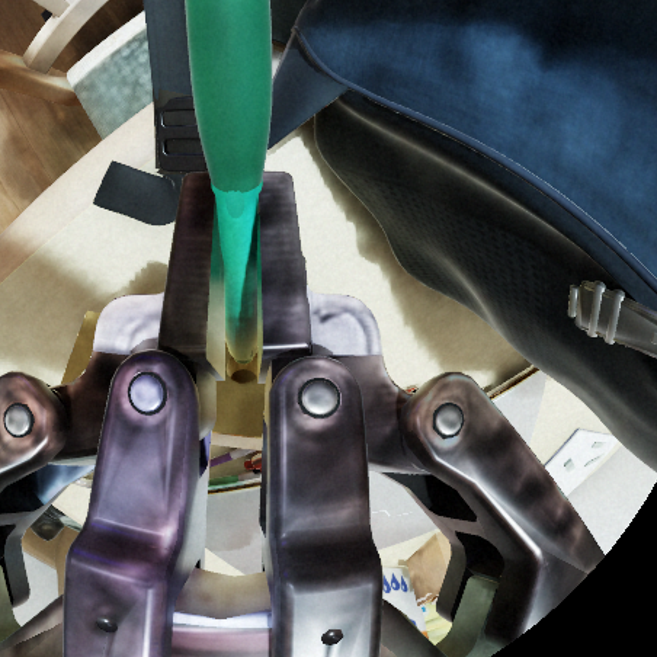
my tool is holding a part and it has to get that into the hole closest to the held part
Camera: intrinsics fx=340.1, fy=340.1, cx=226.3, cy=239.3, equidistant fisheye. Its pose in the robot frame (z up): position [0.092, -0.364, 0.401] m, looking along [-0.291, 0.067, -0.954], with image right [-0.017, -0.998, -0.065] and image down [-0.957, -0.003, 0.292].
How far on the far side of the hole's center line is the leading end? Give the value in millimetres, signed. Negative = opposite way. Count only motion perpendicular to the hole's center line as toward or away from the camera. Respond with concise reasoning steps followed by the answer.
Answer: Leading end at (243, 355), hole at (243, 367)
Gap along the axis ≈ 3.7 mm
Pushed straight in, it lands at (243, 359)
Its miss has a component of 8.6 px away from the camera
Scale that way ≈ 2.32 px/mm
Offset = 8.6 / 2.32 = 3.7 mm
So: +3.7
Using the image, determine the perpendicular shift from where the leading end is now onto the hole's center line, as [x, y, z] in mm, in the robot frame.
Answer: [-2.0, 0.0, 3.1]
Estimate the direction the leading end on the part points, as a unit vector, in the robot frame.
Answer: [-0.85, 0.00, -0.53]
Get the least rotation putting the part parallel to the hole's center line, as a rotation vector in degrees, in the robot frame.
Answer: [0, 0, 0]
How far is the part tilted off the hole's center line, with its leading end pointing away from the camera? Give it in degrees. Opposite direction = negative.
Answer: 0
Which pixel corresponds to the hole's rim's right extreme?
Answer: (260, 367)
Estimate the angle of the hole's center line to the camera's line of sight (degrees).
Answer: 19 degrees
